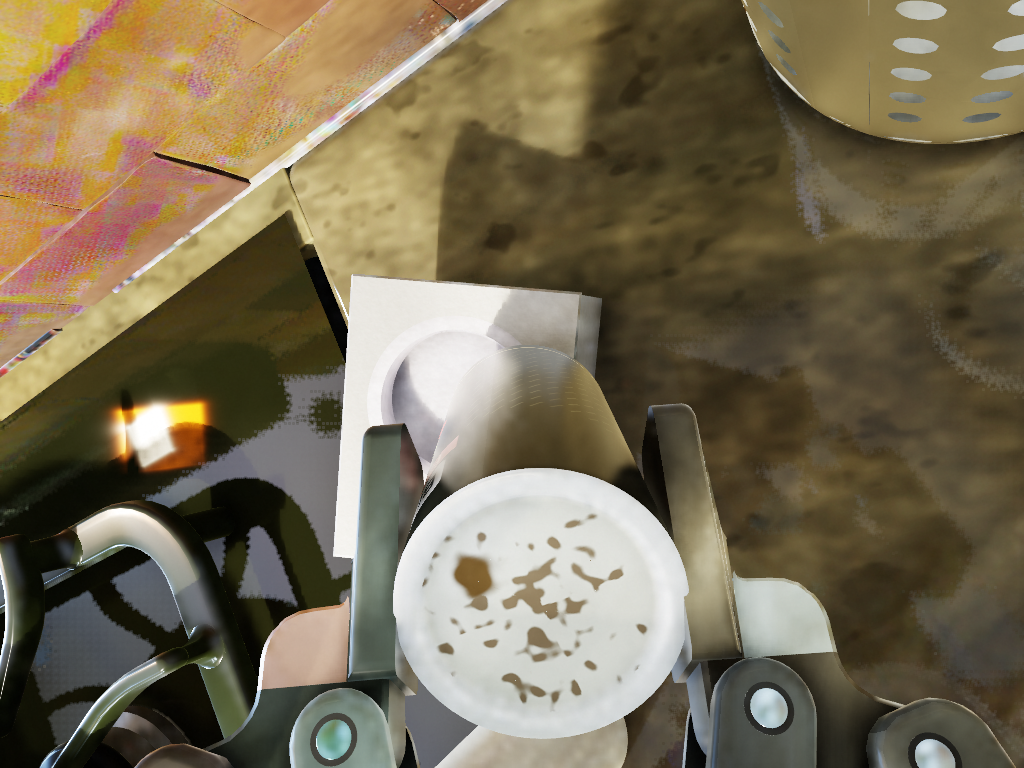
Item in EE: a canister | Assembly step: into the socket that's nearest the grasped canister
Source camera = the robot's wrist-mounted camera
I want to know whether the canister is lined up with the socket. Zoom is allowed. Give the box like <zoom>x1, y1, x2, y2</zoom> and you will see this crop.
<zoom>330, 160, 860, 690</zoom>
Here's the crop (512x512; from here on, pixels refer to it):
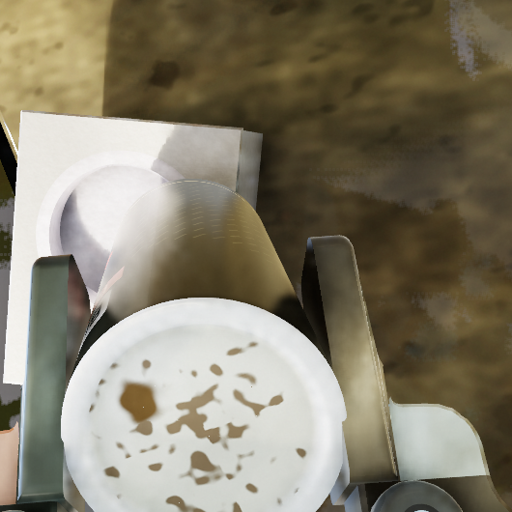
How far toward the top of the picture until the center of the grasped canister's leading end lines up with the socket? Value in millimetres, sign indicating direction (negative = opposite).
2.7
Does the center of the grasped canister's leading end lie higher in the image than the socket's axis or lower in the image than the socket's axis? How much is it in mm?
Lower, 2.7 mm
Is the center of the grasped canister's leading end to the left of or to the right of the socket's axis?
Right
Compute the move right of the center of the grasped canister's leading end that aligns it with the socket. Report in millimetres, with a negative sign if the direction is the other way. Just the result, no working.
-19.5
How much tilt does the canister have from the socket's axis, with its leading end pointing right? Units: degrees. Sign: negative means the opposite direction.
-4.0
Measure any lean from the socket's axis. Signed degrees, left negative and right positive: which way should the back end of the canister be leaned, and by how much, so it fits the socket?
-4.0°
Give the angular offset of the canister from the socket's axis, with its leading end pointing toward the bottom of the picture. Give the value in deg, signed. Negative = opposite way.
-8.3
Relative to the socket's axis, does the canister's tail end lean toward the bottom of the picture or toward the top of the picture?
Down
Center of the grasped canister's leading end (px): (191, 252)
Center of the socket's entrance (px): (121, 237)
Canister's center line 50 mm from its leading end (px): (193, 324)
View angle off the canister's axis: 16.0°
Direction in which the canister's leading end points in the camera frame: [0.01, -0.23, 0.97]
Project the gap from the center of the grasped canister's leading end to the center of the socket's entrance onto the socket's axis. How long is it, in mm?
Can't tell exactly from nearly end-on: roughly 0 to 18 mm. A side view would help.
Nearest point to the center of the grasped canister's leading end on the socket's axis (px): (116, 241)
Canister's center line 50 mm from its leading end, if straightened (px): (175, 287)
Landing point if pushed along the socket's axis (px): (193, 248)
